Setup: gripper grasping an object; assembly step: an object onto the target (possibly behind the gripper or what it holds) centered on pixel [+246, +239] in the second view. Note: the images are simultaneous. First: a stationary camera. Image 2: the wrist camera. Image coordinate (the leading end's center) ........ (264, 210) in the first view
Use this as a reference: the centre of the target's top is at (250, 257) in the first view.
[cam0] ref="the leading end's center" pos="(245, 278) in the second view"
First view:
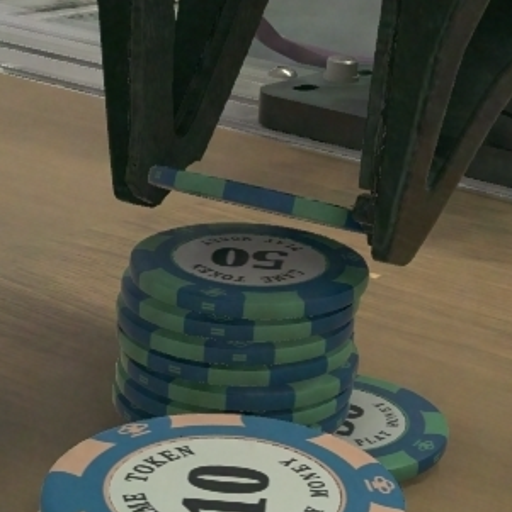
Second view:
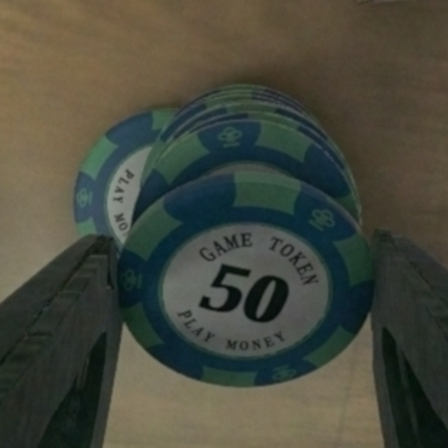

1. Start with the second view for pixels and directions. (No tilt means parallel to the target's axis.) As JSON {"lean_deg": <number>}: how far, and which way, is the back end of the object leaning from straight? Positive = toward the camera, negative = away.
{"lean_deg": -20}
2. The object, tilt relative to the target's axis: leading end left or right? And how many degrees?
0°
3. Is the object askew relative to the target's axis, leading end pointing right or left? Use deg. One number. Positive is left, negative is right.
0
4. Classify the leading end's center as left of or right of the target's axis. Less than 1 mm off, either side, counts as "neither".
neither
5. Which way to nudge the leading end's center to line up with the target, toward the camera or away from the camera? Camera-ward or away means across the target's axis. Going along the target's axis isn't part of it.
Toward
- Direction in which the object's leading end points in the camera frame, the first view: [-0.23, 0.97, 0.01]
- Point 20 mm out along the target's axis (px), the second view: (246, 289)
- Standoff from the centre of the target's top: 7.2 mm
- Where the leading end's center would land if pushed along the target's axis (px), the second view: (245, 261)
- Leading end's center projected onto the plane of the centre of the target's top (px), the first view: (261, 251)
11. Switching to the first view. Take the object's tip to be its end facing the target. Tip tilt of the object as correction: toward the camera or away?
As correction, the tip should be tilted 18° away from the camera.
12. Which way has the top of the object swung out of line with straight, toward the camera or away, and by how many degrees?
Away from the camera, 18°
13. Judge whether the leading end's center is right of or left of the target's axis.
Right
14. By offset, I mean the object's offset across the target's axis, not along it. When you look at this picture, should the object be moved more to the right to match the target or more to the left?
left
